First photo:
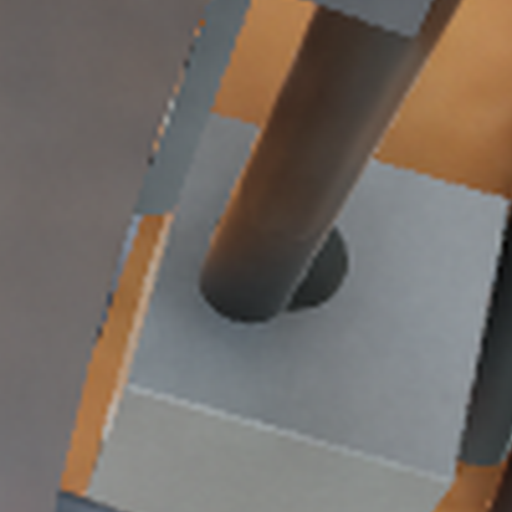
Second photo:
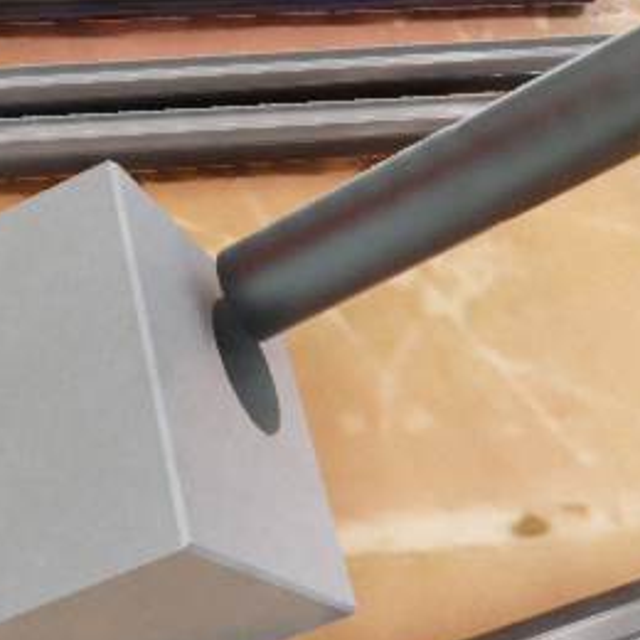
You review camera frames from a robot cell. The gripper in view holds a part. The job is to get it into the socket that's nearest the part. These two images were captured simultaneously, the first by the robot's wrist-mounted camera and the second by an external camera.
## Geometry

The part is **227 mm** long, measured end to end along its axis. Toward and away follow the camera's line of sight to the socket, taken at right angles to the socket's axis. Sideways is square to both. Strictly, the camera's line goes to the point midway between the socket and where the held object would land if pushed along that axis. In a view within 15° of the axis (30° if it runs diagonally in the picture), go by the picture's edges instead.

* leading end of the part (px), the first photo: (244, 283)
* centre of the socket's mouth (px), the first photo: (279, 252)
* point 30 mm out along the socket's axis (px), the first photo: (335, 127)
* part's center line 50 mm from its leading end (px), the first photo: (332, 110)
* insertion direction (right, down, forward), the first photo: [-0.12, 0.41, 0.90]
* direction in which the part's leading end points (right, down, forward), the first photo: [-0.10, 0.30, 0.95]
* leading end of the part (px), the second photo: (244, 295)
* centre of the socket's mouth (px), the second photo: (247, 365)
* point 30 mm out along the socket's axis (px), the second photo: (491, 262)
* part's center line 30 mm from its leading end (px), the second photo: (495, 164)
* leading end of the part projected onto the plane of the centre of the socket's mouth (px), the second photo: (208, 311)
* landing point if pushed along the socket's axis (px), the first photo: (237, 299)

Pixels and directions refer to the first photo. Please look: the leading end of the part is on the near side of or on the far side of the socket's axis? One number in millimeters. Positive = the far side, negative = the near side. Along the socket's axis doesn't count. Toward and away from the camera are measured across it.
-8

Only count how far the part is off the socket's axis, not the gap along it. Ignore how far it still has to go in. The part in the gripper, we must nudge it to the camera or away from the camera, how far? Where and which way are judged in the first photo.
Away from the camera, 8 mm.

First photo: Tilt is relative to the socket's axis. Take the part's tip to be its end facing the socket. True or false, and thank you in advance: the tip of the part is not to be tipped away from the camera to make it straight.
True

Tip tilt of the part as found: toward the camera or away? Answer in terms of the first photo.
As found, the tip is tilted 7° away from the camera.

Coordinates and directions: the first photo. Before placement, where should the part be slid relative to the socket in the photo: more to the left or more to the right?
It should be slid more to the right.

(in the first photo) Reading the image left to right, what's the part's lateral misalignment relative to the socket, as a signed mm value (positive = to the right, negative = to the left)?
-2 mm
